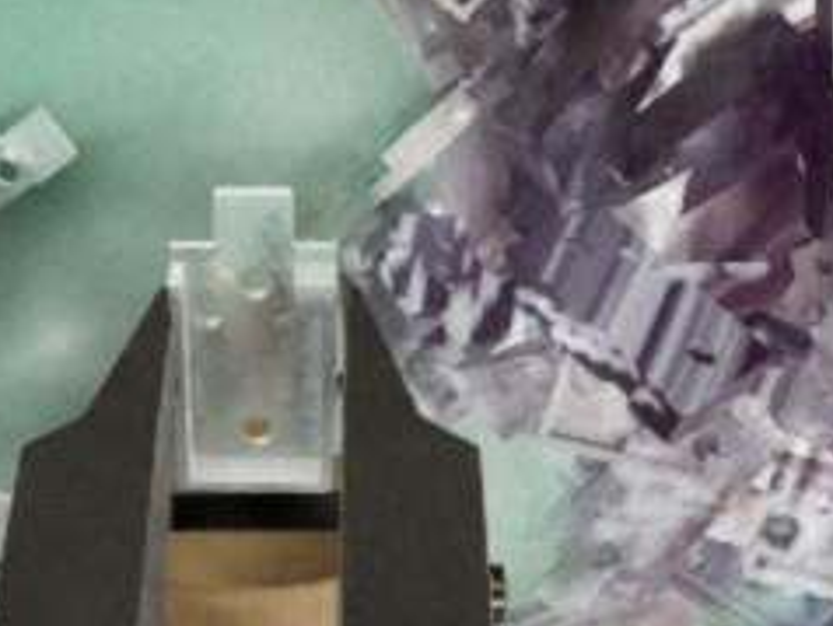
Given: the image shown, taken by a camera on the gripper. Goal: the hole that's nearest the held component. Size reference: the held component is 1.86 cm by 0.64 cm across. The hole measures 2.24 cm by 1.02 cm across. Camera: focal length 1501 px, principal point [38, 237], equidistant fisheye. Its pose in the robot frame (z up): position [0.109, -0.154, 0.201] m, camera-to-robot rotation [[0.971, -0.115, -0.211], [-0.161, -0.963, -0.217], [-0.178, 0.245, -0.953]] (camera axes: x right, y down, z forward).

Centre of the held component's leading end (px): [255, 475]
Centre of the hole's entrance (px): [258, 511]
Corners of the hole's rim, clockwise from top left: [171, 495], [350, 493], [351, 527], [163, 529]
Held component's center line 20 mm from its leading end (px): [254, 339]
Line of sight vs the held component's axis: 50 degrees
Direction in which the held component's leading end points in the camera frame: [0.09, 0.86, 0.50]
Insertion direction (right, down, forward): [0.07, 0.97, 0.23]
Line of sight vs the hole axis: 66 degrees
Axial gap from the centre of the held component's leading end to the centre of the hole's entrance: 5 mm
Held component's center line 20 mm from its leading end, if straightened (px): [250, 317]
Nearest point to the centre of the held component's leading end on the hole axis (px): [258, 477]
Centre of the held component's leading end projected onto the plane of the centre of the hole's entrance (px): [256, 509]
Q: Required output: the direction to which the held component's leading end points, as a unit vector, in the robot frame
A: [-0.12, -0.95, -0.28]
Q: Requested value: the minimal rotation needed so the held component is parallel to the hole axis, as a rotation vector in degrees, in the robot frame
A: [-16, 1, 2]
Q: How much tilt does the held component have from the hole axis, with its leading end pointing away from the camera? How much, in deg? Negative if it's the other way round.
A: +16
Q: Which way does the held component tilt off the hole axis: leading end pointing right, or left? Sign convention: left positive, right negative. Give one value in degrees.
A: +1
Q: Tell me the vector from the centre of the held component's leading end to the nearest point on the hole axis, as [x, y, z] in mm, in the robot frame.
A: [0.3, 0.0, 0.7]
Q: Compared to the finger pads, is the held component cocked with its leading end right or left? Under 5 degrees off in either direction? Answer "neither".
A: neither
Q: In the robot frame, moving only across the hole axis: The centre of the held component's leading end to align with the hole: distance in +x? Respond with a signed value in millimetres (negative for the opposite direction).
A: 0
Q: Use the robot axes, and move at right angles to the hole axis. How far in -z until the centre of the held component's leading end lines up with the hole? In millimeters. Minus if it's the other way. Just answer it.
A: -1
